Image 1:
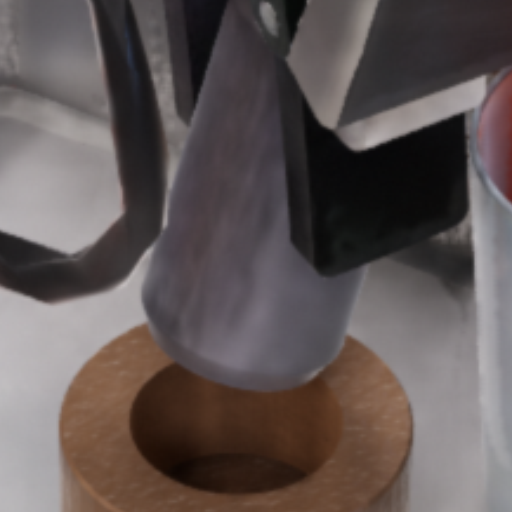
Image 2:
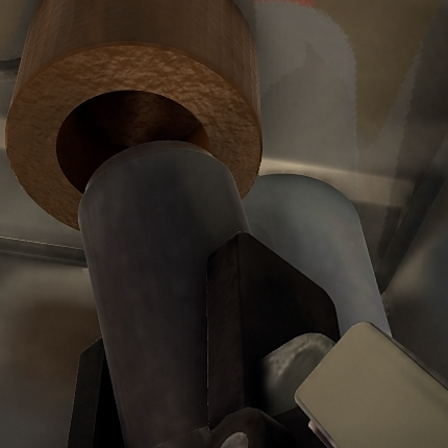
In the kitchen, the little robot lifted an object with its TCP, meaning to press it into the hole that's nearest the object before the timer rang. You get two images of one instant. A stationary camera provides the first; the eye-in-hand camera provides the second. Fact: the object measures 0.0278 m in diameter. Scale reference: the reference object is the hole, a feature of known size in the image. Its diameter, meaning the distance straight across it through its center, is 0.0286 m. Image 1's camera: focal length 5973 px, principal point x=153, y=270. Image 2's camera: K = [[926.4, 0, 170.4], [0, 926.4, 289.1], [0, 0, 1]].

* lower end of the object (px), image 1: x=234, y=340
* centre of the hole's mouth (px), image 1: x=236, y=421
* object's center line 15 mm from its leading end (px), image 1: x=263, y=247
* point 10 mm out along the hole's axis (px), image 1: x=237, y=365
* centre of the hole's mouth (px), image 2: x=133, y=154
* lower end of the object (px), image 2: x=152, y=186
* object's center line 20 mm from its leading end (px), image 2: x=177, y=280
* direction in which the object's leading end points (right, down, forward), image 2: [-0.21, -0.83, 0.51]
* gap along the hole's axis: 11 mm
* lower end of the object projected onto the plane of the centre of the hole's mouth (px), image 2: x=155, y=147
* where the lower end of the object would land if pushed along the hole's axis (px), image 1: x=233, y=399
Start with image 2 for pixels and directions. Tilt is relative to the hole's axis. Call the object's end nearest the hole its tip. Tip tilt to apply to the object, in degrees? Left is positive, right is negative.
-15°
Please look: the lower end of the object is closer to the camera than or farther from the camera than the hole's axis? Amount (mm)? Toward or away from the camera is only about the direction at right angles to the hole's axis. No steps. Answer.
2 mm closer
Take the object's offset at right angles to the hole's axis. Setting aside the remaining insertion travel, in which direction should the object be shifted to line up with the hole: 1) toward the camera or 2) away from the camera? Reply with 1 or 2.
2
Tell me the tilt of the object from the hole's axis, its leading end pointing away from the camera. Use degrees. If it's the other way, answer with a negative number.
-9
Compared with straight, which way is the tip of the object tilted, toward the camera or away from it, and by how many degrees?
Toward the camera, 9°
